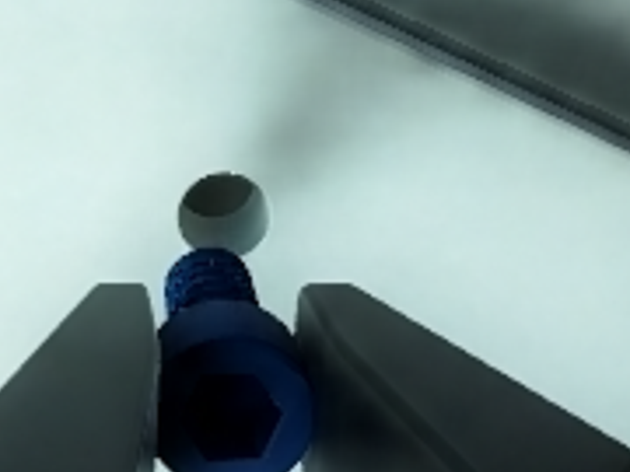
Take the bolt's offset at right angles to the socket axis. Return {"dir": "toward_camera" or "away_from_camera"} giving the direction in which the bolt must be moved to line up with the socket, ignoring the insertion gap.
{"dir": "toward_camera"}
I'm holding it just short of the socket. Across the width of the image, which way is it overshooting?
To the left.
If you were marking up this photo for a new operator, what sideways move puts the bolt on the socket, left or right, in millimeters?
Right, 3.0 mm
